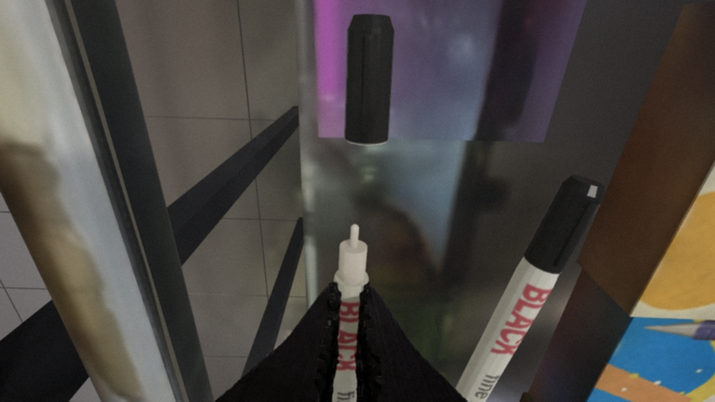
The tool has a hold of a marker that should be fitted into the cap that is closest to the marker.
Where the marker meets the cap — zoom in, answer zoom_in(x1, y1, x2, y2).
zoom_in(270, 100, 490, 320)
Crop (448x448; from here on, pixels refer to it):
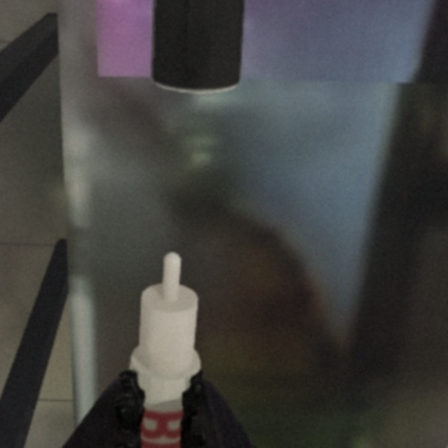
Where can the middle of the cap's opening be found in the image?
(195, 81)
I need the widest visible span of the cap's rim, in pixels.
75
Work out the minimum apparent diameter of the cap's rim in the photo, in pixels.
19
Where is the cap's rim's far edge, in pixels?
(195, 72)
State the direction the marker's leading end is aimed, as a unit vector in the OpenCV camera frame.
[0.06, -0.92, -0.39]
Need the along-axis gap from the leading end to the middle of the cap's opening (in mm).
21.9
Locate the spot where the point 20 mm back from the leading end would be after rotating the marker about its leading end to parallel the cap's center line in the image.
(169, 377)
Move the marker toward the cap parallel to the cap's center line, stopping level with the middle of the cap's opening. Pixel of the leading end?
(178, 85)
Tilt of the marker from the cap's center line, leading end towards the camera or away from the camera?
away
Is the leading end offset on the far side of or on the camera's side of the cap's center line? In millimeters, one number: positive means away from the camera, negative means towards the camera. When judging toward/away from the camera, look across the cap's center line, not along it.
-1.8
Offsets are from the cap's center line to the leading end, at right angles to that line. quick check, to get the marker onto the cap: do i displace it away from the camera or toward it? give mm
away from the camera, 1.8 mm
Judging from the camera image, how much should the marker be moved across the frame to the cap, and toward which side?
2.0 mm toward the right
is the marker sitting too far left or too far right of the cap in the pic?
too far left
